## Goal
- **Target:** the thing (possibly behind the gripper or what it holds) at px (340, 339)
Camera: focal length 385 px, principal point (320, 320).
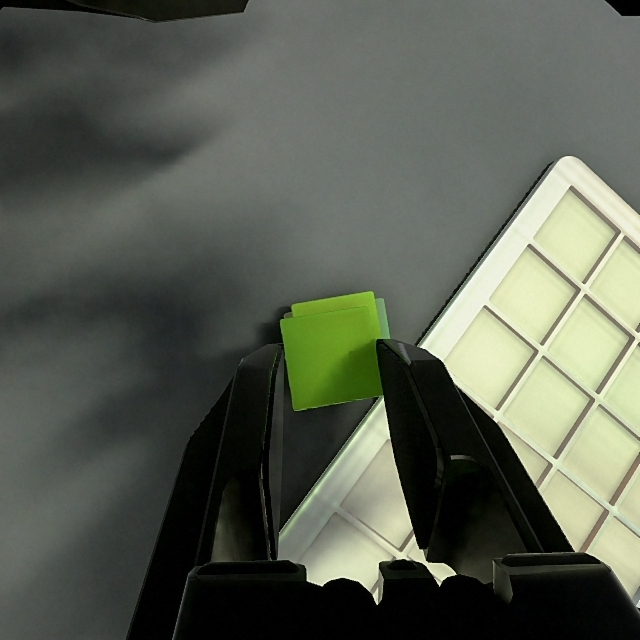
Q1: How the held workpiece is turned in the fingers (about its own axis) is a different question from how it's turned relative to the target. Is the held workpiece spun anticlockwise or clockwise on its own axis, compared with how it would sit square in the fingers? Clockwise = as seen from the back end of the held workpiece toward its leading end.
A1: Anticlockwise

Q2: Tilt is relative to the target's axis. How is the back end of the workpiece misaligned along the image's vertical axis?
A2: Tilted up

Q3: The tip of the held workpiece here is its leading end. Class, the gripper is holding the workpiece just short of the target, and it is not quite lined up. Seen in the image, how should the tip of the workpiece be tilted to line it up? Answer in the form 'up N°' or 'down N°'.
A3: up 16°

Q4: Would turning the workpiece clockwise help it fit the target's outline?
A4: No.

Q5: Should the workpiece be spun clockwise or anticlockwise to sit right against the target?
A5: anticlockwise

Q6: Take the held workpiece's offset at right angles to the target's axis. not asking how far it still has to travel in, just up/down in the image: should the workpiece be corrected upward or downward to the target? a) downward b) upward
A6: b
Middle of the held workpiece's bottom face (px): (331, 358)
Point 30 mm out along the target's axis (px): (366, 339)
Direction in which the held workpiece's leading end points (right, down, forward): [-0.04, 0.32, 0.95]
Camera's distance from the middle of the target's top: 12.1 cm

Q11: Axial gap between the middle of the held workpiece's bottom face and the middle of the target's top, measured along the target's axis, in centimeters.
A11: Unclear from nearly end-on: probably 0 to 0.8 cm. A side view would help.
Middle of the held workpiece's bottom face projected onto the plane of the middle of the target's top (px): (327, 356)
